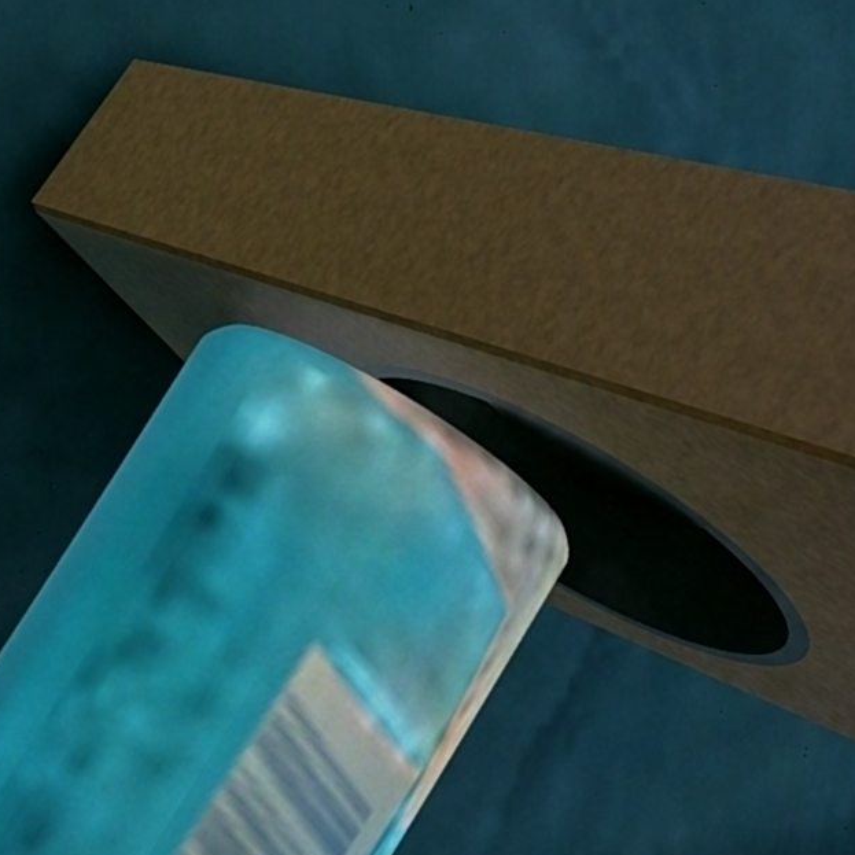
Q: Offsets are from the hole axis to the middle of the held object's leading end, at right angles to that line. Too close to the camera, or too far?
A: Too close.
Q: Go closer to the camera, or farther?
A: Farther.
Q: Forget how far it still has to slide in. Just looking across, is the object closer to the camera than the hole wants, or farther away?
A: closer
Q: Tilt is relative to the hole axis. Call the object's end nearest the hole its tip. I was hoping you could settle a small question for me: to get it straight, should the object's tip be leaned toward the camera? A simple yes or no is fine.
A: No
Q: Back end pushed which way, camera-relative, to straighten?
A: Toward the camera.
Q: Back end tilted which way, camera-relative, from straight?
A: Away from the camera.
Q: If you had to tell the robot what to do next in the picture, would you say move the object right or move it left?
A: I'd say move it right.
